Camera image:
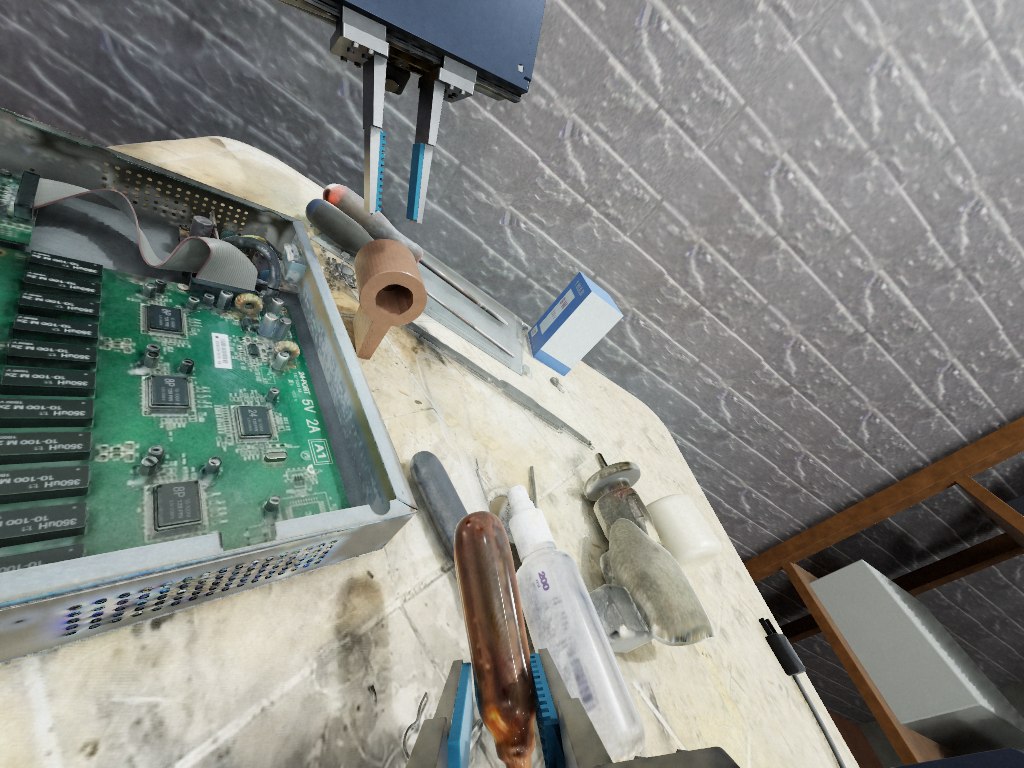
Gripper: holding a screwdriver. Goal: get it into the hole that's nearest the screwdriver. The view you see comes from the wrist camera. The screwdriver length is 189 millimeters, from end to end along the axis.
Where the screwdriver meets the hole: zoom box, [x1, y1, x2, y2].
[310, 168, 910, 768]
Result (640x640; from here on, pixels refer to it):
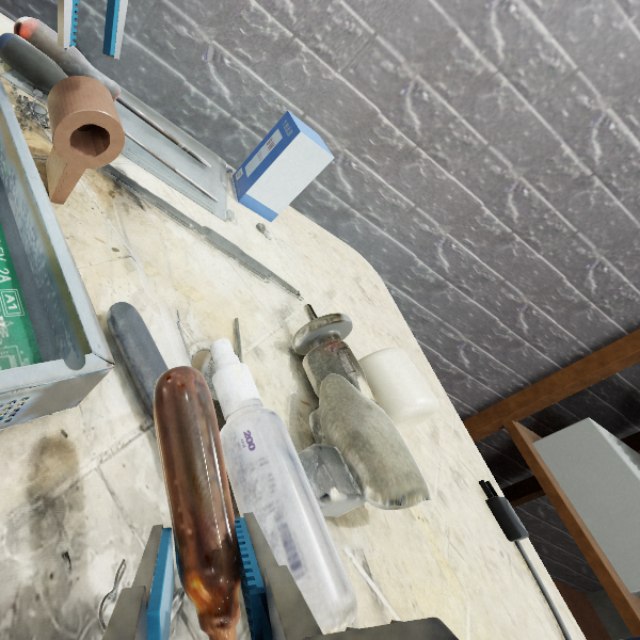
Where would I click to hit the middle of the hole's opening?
[90, 141]
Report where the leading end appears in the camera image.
[176, 369]
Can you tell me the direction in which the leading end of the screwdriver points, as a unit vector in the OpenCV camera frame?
[-0.23, -0.77, 0.60]
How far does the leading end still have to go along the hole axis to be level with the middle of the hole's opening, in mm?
183.5 mm
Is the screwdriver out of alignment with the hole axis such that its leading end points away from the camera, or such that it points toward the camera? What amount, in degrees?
toward, 3°
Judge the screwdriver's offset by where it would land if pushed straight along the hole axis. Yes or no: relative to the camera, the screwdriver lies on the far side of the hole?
No
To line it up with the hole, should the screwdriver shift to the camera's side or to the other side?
the other side
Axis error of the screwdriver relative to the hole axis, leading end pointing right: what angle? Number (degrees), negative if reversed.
7
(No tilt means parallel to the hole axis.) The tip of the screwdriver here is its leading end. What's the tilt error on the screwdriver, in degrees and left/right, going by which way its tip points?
7° right
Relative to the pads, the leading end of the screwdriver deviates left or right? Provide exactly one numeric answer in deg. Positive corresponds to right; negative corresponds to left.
-7
